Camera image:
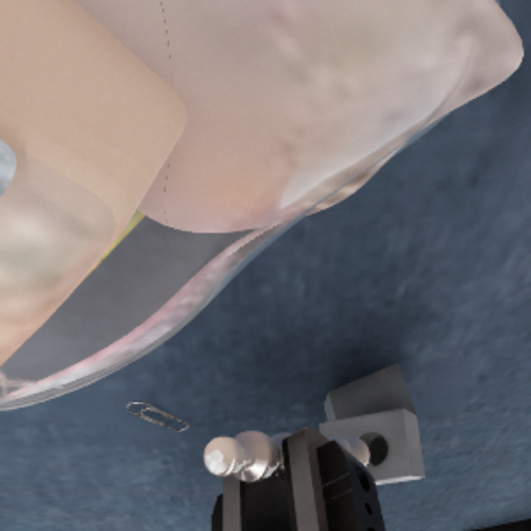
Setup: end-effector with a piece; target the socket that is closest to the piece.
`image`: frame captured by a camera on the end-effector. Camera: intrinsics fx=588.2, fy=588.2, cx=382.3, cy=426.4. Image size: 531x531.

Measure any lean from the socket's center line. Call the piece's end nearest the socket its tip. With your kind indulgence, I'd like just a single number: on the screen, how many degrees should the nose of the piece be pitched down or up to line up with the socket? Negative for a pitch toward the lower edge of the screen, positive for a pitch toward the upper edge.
-4°

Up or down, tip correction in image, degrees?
Down 4°

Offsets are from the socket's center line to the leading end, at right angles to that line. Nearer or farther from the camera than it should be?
farther
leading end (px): (354, 455)
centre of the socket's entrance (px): (371, 449)
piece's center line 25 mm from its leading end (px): (324, 455)
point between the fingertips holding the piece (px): (291, 484)
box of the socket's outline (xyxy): [355, 432, 388, 466]
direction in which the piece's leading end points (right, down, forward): [0.30, 0.04, 0.95]
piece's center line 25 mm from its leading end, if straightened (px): (326, 449)
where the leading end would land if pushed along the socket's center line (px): (365, 457)
